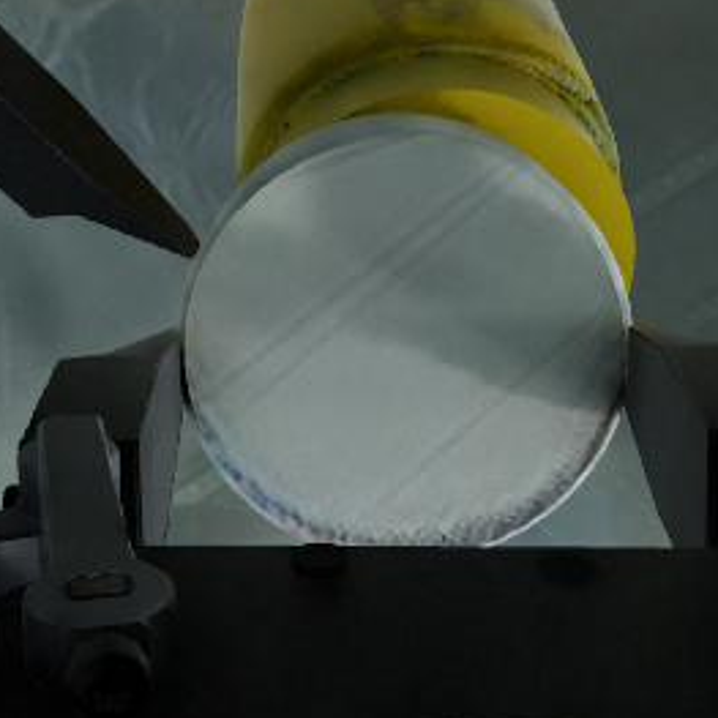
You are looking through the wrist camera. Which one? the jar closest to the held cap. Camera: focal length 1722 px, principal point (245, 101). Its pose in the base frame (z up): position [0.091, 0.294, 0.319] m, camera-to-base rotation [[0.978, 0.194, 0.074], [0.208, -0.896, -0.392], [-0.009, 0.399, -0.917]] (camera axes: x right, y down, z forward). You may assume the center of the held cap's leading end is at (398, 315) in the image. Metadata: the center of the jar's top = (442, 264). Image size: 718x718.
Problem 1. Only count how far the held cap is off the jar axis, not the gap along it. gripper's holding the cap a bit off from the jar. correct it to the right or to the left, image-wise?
to the right

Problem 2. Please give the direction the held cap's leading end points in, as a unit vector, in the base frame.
[0.09, -0.21, -0.97]

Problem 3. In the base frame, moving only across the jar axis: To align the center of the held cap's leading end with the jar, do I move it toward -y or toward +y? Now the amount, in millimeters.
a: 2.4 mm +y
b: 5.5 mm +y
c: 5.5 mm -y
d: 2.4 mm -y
b

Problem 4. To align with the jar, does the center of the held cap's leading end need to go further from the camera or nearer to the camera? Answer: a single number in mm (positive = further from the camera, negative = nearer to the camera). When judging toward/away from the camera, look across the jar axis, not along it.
-2.9

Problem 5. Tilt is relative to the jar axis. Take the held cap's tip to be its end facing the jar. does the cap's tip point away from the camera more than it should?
yes

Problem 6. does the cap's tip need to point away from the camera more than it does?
no
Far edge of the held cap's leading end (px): (431, 509)
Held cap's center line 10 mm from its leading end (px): (400, 339)
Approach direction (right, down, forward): [0.01, -0.40, 0.92]
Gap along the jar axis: 7.1 mm
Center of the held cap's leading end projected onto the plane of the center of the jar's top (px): (394, 290)
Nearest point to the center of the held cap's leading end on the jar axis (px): (447, 289)
